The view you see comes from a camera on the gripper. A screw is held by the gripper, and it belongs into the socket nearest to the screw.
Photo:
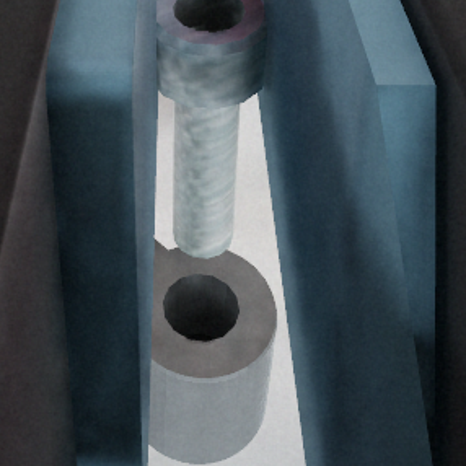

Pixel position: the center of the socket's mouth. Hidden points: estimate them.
x=201, y=306
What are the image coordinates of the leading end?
x=202, y=236
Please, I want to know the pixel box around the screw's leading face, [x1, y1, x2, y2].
[172, 212, 232, 262]
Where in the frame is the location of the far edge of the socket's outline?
x=202, y=273
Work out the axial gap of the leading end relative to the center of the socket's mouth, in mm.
17.2 mm
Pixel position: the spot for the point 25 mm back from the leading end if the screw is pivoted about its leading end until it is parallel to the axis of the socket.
x=215, y=20
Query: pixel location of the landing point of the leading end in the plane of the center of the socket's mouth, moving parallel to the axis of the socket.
x=196, y=348
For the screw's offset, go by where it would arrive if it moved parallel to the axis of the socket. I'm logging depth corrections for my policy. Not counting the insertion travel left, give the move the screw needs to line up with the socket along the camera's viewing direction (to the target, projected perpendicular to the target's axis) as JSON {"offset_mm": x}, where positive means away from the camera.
{"offset_mm": 4.9}
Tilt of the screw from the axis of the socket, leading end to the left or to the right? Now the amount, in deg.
Right, 1°
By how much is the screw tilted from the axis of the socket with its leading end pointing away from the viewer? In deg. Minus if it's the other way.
0
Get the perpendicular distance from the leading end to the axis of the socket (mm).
4.9 mm
